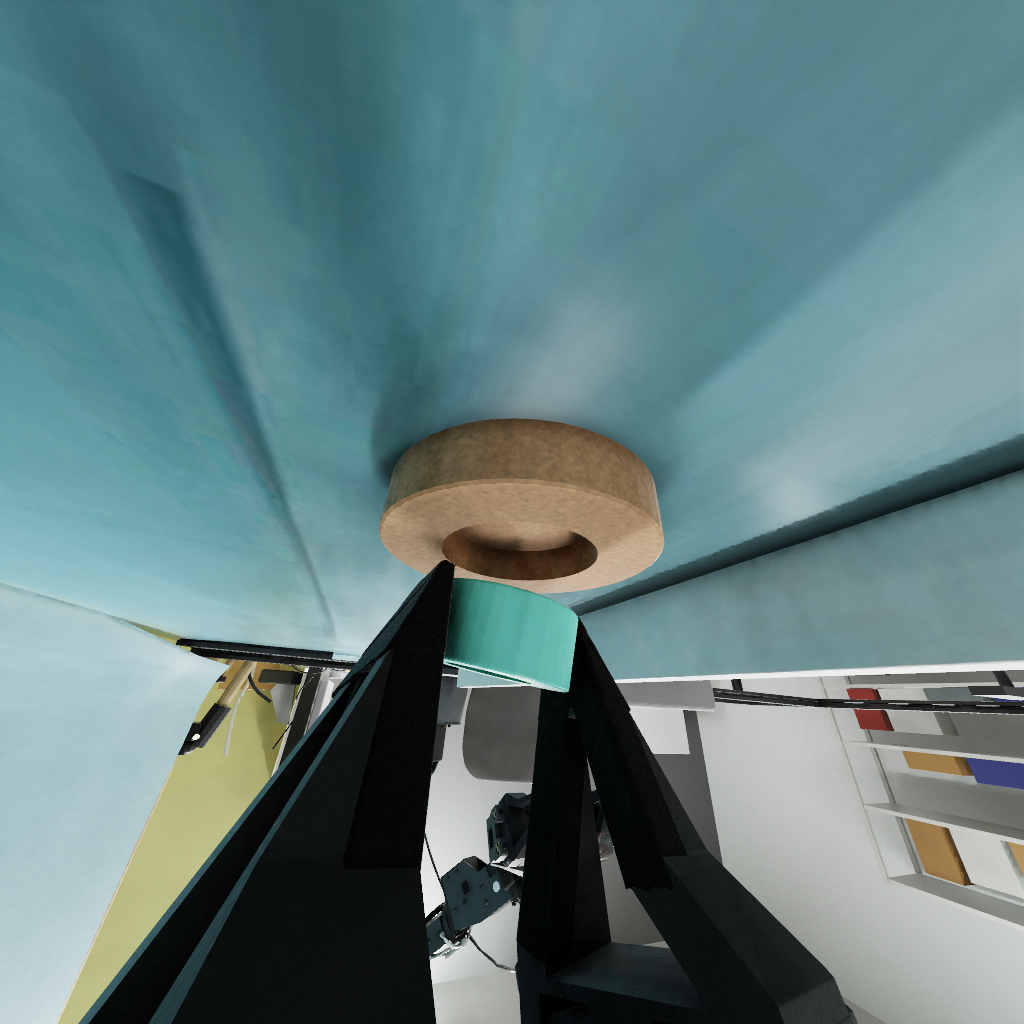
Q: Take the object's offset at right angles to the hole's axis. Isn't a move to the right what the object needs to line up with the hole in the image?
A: Yes
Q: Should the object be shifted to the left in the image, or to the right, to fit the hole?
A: It should be shifted to the right.
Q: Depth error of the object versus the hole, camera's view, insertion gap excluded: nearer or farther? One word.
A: farther
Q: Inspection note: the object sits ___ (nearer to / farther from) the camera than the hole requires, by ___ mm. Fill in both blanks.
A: Farther from, 4 mm
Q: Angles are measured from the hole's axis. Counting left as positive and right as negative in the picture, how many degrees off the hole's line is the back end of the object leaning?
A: 10°
